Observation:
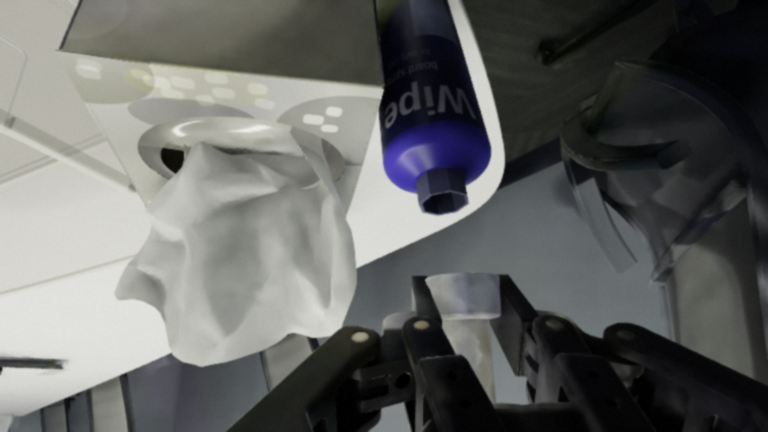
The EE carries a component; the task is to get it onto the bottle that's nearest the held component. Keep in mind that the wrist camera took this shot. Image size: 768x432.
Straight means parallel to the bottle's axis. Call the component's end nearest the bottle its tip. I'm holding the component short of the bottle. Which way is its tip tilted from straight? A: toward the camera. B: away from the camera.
A
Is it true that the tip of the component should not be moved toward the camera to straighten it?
Yes
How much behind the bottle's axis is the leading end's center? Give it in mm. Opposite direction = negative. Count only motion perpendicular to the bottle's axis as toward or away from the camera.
-5.8
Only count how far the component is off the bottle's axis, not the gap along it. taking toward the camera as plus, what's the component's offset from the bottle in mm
+5.8 mm
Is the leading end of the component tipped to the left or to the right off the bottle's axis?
Right
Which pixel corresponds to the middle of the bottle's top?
(444, 203)
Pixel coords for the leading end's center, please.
(461, 277)
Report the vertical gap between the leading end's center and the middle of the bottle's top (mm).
36.9 mm
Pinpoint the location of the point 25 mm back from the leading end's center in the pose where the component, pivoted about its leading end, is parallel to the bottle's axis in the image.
(472, 343)
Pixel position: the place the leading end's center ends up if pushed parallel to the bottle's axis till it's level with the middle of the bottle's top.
(447, 196)
